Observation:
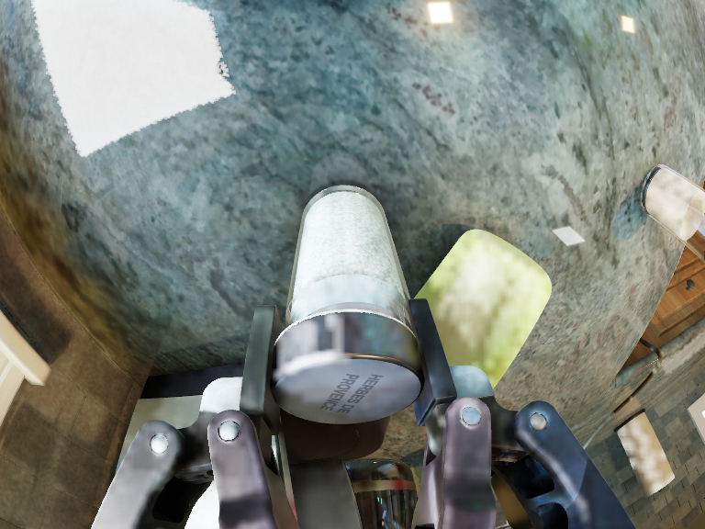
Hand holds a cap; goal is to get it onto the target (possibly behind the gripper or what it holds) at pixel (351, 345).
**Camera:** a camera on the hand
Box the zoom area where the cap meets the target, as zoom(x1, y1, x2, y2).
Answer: zoom(230, 180, 500, 450)
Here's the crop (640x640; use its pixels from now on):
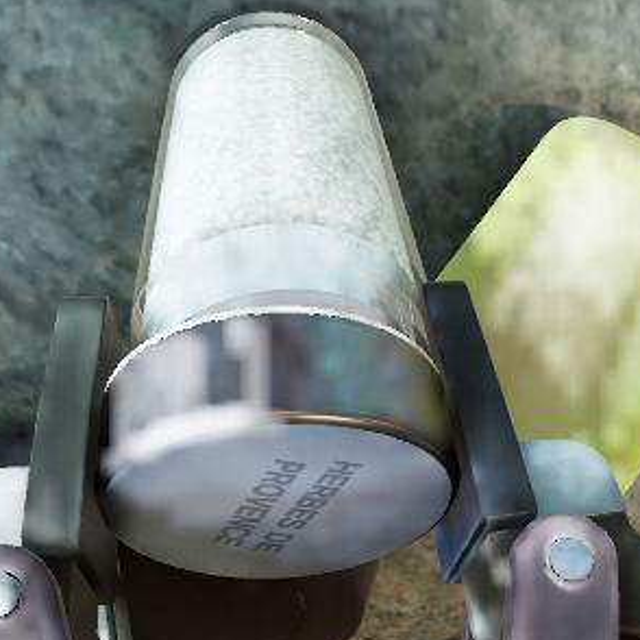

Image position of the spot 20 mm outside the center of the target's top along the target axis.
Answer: [296, 520]

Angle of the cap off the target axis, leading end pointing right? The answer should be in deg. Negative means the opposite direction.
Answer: 0

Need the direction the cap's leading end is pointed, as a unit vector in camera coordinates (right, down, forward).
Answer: [-0.05, -0.63, 0.77]

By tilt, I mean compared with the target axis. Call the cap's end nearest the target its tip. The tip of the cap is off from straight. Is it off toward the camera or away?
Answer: toward

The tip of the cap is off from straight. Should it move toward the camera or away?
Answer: away

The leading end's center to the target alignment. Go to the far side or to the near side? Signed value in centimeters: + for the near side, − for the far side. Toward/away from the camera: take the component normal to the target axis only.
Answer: +0.02

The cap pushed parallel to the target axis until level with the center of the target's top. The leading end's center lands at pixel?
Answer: [272, 392]

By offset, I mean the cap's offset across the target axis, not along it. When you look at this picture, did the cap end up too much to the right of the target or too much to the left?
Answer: left

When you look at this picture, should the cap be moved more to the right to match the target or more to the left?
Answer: right

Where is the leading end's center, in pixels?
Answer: [273, 418]

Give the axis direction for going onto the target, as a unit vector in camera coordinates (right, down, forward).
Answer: [-0.06, -0.59, 0.81]

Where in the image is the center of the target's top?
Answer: [286, 391]

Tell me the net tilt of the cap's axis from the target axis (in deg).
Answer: 3
